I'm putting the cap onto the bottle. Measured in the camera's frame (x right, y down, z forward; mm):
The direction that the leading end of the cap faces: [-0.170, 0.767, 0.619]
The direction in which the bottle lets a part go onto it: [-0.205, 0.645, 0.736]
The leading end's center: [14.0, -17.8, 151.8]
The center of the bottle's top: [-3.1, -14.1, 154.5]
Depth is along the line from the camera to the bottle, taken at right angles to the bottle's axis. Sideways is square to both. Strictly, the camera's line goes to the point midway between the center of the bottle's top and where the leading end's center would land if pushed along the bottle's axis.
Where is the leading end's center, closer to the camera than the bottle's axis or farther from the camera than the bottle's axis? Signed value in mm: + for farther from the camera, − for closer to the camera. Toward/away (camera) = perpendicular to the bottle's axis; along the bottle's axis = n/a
5
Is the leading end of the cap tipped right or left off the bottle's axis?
Right
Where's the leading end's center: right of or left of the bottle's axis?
Right
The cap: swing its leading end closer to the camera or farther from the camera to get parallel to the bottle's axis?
Farther
